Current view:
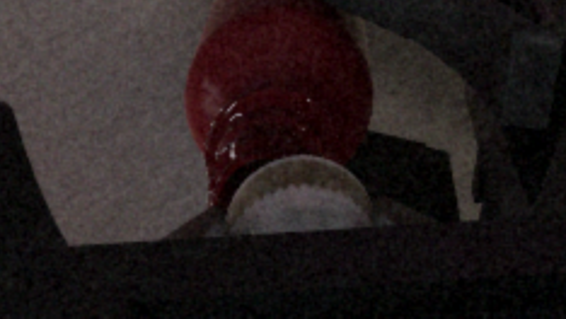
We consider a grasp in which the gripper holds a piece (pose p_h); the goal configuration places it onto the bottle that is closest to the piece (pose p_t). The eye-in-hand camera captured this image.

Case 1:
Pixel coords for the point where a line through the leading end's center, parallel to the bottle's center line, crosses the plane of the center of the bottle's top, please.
(301, 190)

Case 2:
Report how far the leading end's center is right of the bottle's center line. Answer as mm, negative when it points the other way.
7.0

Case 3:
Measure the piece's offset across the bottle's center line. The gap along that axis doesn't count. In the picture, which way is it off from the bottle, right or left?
right

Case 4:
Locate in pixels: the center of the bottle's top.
(267, 205)

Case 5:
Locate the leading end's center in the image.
(299, 227)

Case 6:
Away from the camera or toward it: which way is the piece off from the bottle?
toward

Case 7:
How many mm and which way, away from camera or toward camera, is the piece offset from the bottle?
3.8 mm toward the camera.

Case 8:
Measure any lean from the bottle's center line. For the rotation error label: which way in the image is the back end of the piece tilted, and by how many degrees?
Right, 3°
